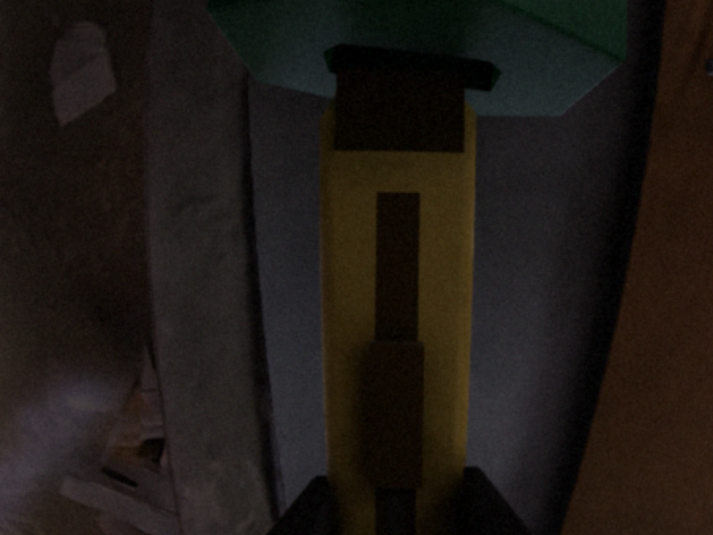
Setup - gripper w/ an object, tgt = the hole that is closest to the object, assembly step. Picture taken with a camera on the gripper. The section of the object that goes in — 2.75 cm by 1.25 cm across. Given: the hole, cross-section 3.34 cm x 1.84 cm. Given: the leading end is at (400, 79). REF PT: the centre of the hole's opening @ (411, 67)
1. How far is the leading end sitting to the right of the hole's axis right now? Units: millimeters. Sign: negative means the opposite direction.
-2

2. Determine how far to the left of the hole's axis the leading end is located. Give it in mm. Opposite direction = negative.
+2

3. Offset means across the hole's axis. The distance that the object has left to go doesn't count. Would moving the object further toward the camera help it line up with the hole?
No

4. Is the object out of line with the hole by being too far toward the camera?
Yes

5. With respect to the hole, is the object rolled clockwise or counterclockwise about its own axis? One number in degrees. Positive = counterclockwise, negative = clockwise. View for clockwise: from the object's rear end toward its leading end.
0

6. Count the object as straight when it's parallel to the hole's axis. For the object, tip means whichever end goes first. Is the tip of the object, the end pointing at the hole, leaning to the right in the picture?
No

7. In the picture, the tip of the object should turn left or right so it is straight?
right

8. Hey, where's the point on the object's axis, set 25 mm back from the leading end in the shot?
(397, 215)

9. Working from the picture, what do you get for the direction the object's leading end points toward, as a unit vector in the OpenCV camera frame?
[0.01, -1.00, -0.04]

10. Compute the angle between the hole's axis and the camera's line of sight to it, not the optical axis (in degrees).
71

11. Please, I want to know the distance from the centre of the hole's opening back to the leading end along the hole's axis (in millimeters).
4

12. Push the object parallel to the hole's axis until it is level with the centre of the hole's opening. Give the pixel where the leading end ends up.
(402, 59)
